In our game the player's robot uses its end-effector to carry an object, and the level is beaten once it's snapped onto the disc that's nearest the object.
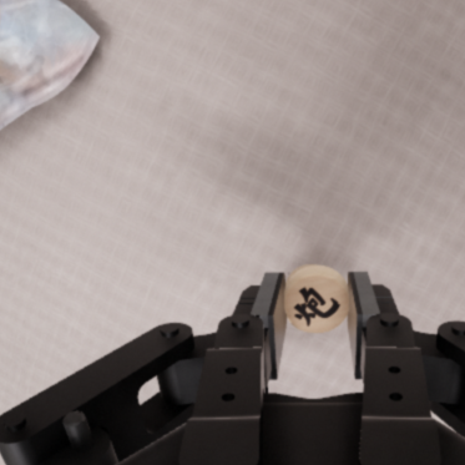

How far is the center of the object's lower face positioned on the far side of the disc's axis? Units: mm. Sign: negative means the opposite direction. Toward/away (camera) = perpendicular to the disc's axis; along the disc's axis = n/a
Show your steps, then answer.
Leading end at (317, 293), disc at (313, 309)
Gap along the axis ≈ 14.5 mm
Pushed straight on, it lands at (313, 279)
Its miss has a component of 28.9 px toward the camera
Scale that way ≈ 2.24 px/mm
Offset = 28.9 / 2.24 = 12.9 mm
Final answer: -12.9
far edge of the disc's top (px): (319, 333)
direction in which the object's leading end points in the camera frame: [0.02, -0.30, 0.95]
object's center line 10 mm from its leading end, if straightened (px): (319, 304)
